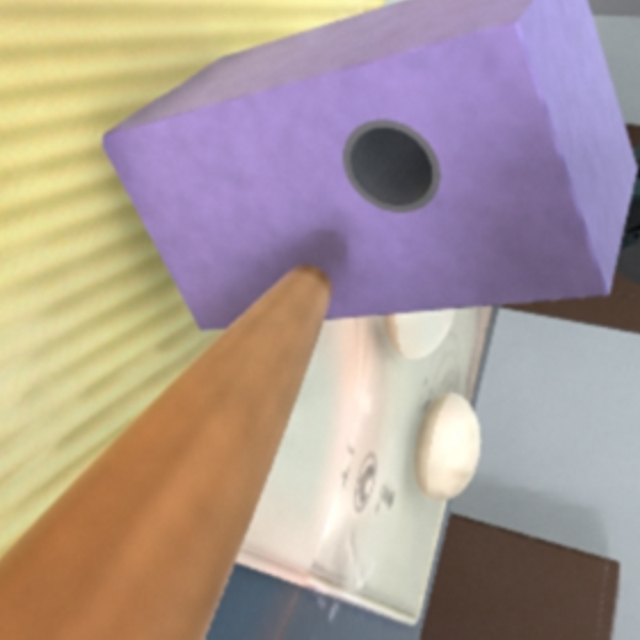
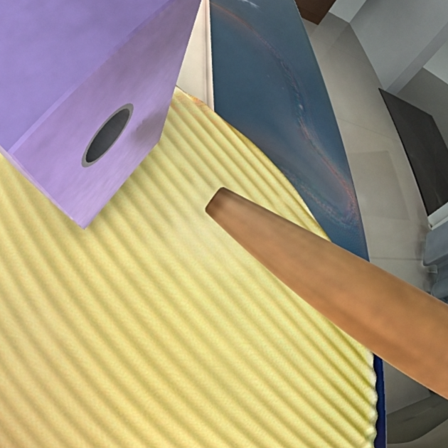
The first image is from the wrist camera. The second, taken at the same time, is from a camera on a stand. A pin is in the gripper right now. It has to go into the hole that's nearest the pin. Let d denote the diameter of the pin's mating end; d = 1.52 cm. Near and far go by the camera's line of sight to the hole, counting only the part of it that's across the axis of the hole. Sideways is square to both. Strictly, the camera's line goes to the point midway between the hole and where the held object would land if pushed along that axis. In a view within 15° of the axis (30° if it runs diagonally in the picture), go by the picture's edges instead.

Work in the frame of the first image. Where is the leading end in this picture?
x=310, y=283
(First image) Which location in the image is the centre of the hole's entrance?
x=390, y=167
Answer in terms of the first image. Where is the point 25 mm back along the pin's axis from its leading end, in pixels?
x=247, y=382
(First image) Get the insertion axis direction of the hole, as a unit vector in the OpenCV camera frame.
[0.38, -0.44, 0.82]
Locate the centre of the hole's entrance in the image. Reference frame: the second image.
x=108, y=135
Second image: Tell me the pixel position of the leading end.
x=212, y=198
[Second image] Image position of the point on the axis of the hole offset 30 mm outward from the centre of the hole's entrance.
x=205, y=210
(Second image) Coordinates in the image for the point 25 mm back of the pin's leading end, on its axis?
x=290, y=252
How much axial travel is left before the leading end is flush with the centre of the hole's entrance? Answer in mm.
30.1 mm
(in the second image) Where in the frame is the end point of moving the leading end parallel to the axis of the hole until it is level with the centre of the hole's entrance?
x=121, y=128
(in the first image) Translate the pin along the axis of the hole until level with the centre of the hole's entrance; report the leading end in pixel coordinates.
x=379, y=194
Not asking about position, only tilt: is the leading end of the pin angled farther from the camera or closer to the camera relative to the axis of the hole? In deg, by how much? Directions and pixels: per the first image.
7° farther
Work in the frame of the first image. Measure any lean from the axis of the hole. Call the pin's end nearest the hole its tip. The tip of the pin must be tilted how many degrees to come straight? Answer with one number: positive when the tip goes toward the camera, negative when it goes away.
+7°
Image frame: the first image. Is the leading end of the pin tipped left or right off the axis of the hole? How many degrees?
3° left
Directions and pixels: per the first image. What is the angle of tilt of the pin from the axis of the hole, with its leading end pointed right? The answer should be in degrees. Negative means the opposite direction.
-3
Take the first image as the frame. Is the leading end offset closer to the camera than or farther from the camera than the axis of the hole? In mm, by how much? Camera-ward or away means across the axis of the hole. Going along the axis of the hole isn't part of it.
6.8 mm farther
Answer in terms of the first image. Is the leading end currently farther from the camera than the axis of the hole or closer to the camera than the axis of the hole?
Farther
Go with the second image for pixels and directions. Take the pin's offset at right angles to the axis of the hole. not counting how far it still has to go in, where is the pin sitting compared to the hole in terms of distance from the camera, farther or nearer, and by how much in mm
farther, 6.0 mm
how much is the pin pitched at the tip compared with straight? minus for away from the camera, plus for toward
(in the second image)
-8°
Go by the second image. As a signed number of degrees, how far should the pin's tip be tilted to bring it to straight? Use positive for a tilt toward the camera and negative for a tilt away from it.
+8°
